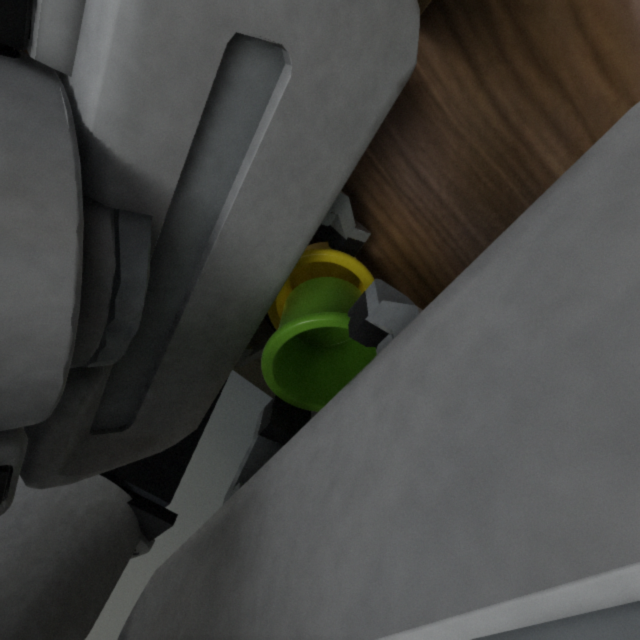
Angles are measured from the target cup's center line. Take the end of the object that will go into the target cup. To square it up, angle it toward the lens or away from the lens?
Away from the lens

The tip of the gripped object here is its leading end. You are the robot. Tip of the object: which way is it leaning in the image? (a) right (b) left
b

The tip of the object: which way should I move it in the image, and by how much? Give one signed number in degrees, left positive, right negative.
-4°

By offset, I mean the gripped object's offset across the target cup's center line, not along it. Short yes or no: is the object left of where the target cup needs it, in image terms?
No

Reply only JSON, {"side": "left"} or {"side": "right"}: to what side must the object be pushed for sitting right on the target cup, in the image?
{"side": "left"}

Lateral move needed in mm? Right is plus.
-2 mm

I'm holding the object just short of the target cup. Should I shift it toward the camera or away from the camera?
I should shift it toward the camera.

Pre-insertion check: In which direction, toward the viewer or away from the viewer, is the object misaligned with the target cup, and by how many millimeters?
Away from the viewer, 1 mm

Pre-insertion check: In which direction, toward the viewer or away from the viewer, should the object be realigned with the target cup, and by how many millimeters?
Toward the viewer, 1 mm
